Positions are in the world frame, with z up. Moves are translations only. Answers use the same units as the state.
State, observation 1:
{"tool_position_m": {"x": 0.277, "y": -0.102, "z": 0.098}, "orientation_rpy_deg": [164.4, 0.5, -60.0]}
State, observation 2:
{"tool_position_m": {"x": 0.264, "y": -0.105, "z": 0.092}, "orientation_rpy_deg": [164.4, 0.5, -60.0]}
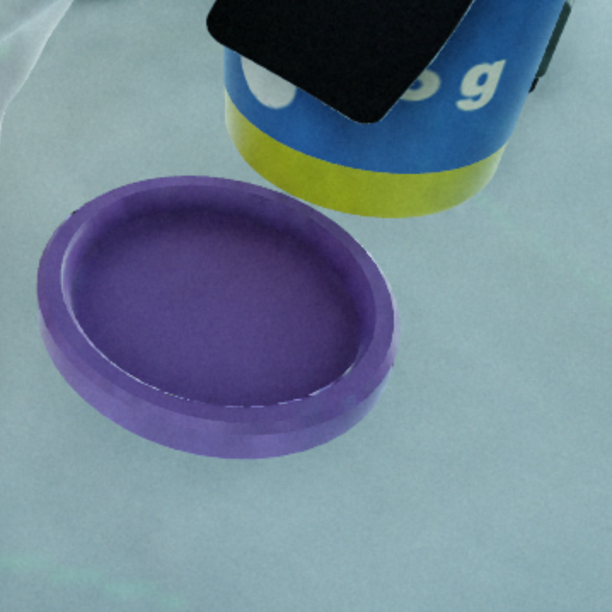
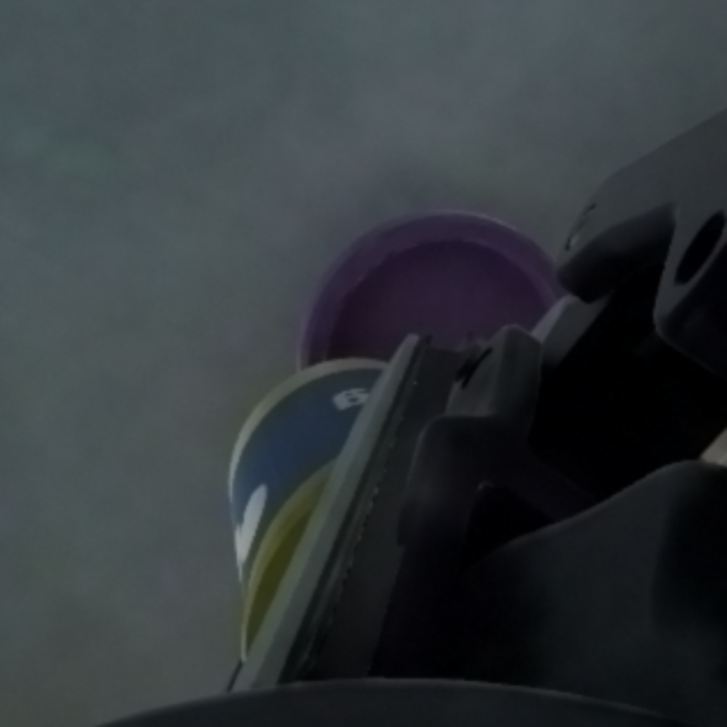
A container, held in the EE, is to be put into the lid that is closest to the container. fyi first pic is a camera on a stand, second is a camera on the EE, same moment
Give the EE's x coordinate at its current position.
0.264

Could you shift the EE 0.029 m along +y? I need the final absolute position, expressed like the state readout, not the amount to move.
{"x": 0.264, "y": -0.076, "z": 0.092}

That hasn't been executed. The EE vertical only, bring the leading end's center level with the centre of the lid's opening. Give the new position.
{"x": 0.264, "y": -0.105, "z": 0.076}

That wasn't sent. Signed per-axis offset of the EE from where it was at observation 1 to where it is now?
{"x": -0.013, "y": -0.003, "z": -0.006}
